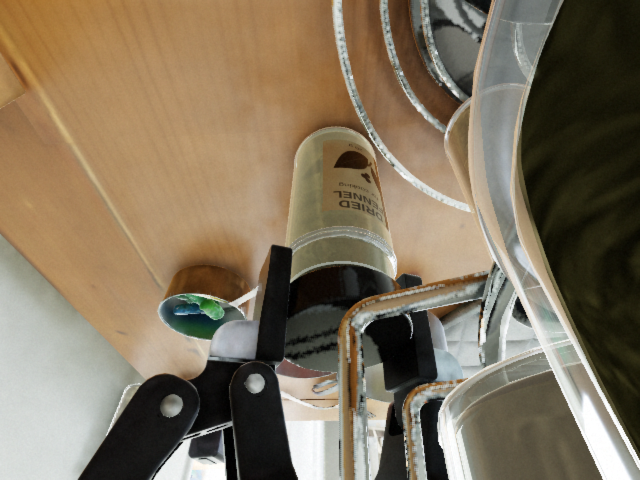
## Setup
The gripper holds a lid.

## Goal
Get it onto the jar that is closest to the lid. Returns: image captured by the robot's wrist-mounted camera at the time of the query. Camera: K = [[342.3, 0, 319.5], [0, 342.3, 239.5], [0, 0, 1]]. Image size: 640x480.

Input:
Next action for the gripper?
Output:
Tilt the lid's tail end 4° to the left, pivoting on its leading end. Then slide it straight on.

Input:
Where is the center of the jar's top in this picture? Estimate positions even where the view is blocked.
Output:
(340, 298)

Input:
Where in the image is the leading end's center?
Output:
(339, 309)

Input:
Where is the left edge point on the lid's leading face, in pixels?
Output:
(275, 314)

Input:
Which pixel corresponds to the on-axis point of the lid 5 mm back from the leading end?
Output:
(341, 321)

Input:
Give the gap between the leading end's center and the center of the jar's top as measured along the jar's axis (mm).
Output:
4.2

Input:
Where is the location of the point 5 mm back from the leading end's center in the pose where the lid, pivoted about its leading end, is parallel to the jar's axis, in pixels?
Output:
(340, 321)

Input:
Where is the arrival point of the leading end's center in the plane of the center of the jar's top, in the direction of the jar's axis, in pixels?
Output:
(339, 299)

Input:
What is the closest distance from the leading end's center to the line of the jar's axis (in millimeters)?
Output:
0.4
